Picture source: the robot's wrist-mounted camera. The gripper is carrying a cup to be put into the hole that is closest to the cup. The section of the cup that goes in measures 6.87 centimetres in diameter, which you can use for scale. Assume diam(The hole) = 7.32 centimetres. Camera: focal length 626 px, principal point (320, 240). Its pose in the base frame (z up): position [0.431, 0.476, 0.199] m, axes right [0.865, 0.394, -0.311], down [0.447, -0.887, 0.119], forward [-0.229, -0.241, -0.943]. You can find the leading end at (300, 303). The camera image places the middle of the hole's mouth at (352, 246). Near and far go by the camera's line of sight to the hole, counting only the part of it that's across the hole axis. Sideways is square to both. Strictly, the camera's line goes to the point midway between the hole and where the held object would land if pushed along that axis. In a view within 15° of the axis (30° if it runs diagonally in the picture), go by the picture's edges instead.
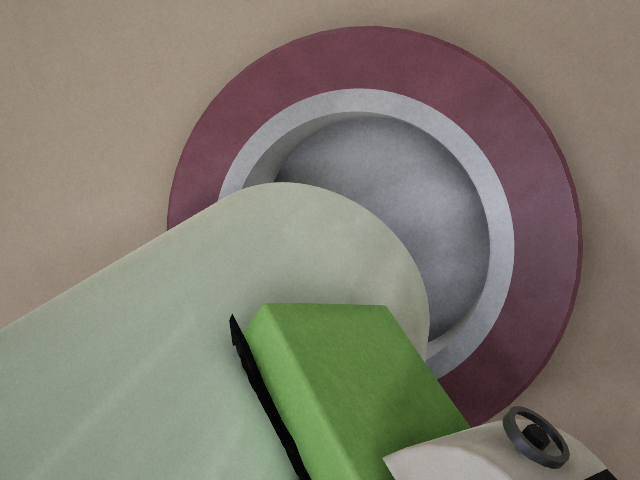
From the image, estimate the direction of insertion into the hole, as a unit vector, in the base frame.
[0.00, 0.00, -1.00]
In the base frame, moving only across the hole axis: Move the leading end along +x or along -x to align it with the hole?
+x
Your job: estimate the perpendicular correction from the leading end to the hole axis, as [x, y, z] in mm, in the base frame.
[2.6, 14.9, 0.0]
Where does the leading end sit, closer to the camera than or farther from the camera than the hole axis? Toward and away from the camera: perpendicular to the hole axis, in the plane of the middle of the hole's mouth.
farther
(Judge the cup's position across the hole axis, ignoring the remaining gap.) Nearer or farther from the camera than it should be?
farther
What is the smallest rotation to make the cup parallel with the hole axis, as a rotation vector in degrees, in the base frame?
[-14, -8, 0]
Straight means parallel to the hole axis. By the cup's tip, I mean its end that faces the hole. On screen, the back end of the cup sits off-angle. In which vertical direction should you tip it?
Up
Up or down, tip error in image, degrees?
Up 14°
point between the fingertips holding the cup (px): (171, 411)
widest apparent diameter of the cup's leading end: 257 px
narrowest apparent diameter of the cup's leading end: 214 px
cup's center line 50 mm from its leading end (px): (215, 433)
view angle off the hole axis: 17°
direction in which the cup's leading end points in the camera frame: [0.28, -0.39, 0.88]
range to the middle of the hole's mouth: 17.2 cm
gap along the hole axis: 18.6 mm
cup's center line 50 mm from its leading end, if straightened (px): (204, 363)
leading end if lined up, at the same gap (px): (332, 256)
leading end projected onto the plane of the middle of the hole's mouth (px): (322, 289)
